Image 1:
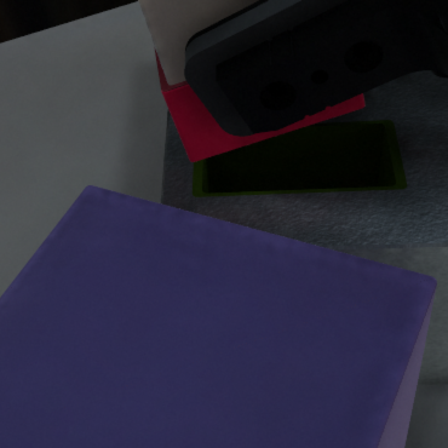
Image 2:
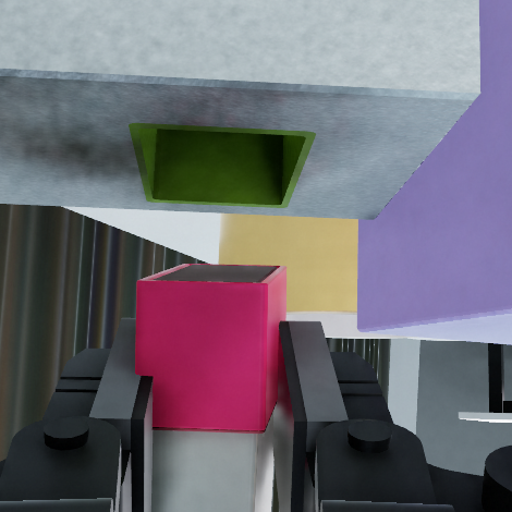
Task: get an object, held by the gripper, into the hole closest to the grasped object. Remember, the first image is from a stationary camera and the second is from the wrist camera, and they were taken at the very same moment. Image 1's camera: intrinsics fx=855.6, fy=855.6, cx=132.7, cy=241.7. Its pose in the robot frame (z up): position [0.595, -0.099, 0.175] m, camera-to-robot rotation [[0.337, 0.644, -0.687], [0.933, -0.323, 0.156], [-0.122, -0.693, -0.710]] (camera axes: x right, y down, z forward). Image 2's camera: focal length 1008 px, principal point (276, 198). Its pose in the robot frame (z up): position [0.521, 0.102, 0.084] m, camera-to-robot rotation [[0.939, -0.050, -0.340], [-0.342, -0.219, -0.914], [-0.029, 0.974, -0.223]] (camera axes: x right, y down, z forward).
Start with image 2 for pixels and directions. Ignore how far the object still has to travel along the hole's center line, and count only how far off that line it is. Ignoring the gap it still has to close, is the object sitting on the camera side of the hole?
No

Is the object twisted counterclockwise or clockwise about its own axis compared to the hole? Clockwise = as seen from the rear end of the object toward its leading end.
counterclockwise

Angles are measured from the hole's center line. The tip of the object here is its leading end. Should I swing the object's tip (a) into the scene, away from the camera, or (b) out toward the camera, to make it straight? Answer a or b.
a

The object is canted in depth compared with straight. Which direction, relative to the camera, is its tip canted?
Toward the camera
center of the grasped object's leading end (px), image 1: (269, 111)
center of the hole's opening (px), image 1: (295, 157)
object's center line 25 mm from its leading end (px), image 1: (239, 13)
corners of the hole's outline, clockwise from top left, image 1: (203, 131), (384, 123), (396, 185), (202, 193)
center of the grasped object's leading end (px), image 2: (220, 272)
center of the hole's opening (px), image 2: (219, 172)
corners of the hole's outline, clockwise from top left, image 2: (137, 127), (306, 136), (281, 205), (152, 199)
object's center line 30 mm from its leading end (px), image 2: (216, 473)
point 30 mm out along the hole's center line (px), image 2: (210, 379)
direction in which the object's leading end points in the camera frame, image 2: [0.02, -1.00, 0.00]
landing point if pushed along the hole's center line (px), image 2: (224, 181)
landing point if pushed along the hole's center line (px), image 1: (269, 160)

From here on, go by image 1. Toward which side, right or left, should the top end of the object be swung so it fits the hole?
right

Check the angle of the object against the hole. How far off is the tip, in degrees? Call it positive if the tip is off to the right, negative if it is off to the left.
+13°
